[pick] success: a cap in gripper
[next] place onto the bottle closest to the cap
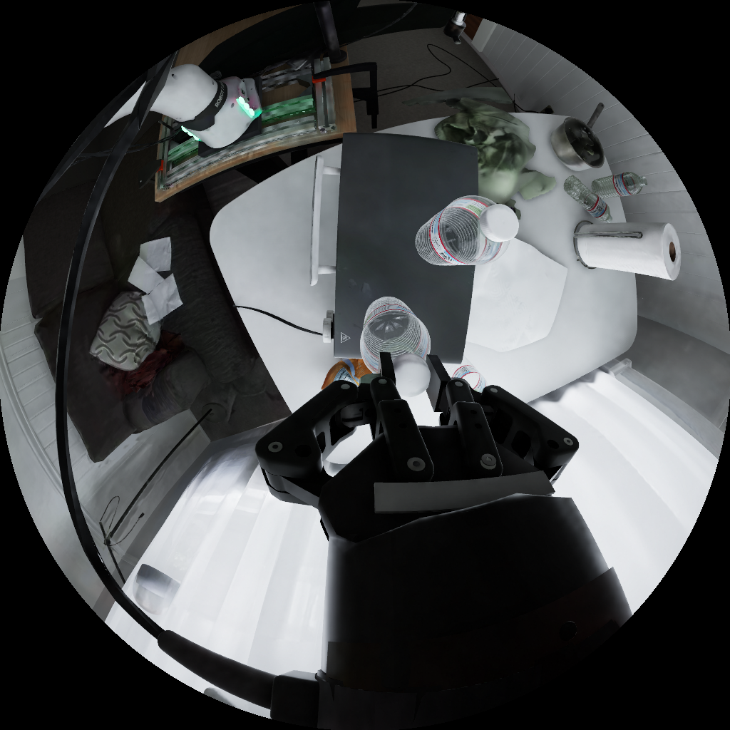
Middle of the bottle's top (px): (399, 360)
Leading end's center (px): (408, 371)
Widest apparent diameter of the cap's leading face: 41 px
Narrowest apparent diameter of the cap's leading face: 35 px
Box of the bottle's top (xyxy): [380, 342, 417, 377]
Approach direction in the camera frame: [0.04, -0.36, 0.93]
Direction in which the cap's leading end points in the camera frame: [0.00, -0.47, 0.88]
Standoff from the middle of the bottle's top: 23.3 mm
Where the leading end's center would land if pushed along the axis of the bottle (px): (404, 359)
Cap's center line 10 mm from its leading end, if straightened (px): (409, 378)

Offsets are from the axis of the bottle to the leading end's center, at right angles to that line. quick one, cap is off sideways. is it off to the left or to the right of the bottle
to the right

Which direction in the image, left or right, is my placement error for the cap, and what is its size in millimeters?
Right, 3.8 mm

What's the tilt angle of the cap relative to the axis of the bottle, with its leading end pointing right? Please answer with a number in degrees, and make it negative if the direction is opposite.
0

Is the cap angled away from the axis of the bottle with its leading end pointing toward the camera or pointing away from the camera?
Toward
